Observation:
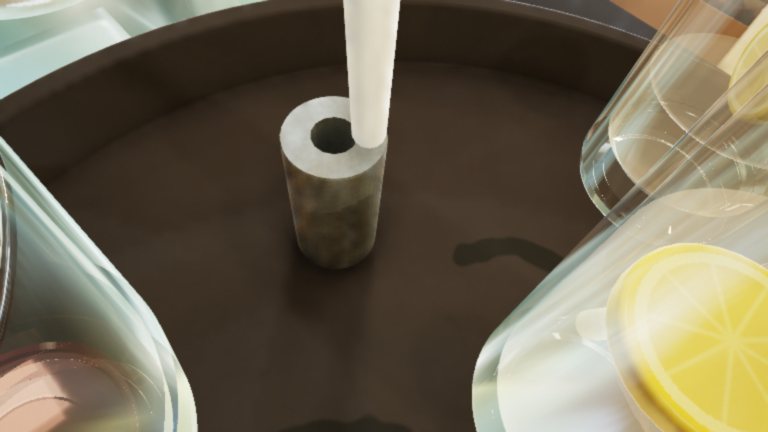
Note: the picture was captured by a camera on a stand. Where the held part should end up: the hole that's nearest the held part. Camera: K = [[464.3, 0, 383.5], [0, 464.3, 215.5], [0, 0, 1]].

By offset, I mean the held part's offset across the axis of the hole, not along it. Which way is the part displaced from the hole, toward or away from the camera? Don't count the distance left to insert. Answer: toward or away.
toward
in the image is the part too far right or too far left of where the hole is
too far right
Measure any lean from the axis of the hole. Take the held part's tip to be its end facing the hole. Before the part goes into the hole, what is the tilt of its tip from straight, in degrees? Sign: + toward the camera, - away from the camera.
-15°
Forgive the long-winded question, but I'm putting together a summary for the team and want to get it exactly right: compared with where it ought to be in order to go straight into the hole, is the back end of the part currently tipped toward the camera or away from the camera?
Toward
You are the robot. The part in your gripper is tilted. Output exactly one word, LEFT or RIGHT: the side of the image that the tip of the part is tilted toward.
RIGHT
